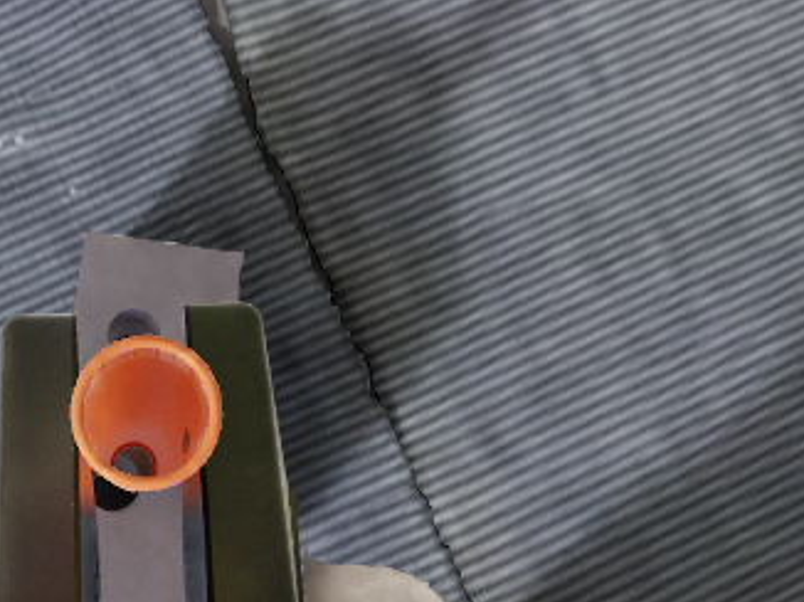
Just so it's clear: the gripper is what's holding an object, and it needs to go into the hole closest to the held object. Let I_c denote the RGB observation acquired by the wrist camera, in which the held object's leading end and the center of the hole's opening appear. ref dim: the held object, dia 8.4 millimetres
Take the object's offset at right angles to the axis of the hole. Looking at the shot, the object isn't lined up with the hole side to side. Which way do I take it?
Left

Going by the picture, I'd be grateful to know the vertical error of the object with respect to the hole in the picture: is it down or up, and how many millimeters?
Up, 2.7 mm

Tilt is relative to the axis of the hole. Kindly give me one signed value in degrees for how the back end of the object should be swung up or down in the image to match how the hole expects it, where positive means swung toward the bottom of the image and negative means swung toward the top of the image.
-6°
